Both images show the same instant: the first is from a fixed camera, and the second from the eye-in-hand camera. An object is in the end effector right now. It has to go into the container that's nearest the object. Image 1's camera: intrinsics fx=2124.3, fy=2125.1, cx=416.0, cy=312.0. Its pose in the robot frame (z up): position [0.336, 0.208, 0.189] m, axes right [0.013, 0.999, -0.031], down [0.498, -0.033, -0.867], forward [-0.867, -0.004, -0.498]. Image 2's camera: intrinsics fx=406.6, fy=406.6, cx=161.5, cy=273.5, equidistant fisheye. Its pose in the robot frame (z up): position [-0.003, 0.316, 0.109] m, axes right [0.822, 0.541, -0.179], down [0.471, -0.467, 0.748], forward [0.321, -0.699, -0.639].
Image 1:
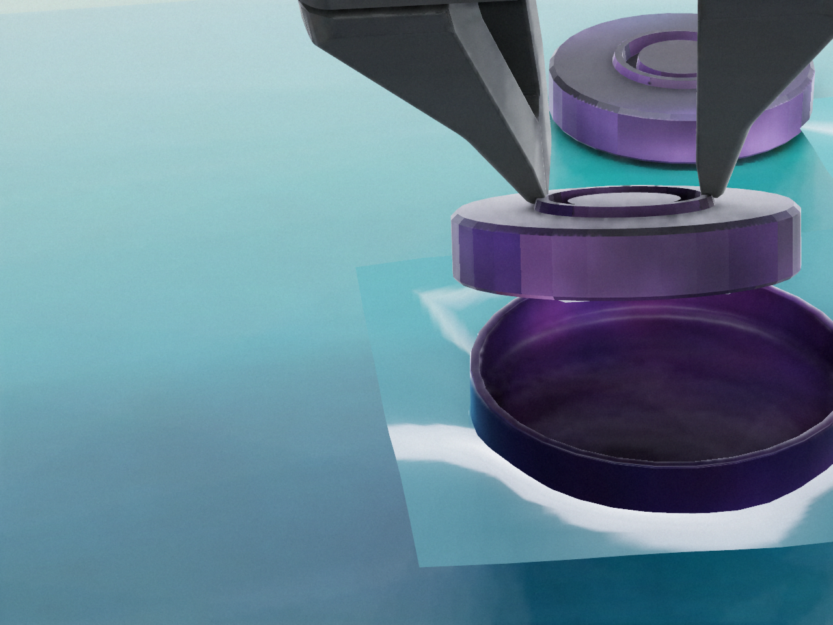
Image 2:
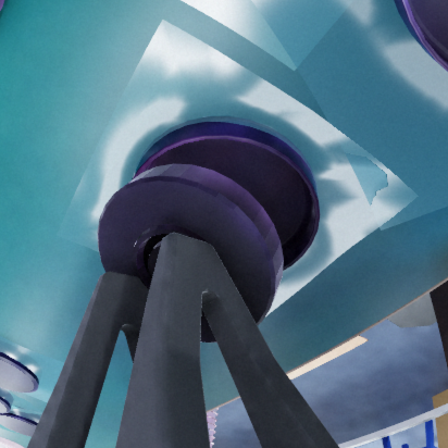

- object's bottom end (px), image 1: [625, 280]
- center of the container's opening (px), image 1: [663, 358]
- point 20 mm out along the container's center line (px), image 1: [666, 247]
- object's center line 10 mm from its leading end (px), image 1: [624, 218]
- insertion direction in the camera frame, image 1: [0.03, 0.87, 0.50]
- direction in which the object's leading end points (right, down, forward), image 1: [0.04, 0.98, 0.17]
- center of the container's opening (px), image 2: [222, 220]
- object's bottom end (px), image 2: [194, 248]
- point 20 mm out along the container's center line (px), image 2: [216, 267]
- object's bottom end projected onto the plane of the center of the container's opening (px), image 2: [199, 222]
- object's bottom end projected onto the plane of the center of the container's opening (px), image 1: [624, 344]
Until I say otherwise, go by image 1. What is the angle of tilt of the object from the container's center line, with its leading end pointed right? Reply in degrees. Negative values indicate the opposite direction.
3
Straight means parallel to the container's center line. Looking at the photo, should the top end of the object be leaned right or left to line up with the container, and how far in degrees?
Right, 3°
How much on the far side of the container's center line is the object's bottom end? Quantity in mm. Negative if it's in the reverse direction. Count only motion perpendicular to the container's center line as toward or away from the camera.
4.1
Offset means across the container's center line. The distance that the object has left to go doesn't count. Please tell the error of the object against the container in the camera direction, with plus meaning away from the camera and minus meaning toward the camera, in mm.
+4.1 mm
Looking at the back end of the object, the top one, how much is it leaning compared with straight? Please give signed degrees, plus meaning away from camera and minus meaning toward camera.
+20°
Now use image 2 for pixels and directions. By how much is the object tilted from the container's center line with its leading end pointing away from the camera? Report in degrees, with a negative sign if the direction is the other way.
11
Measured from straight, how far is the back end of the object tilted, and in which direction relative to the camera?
11°, toward the camera
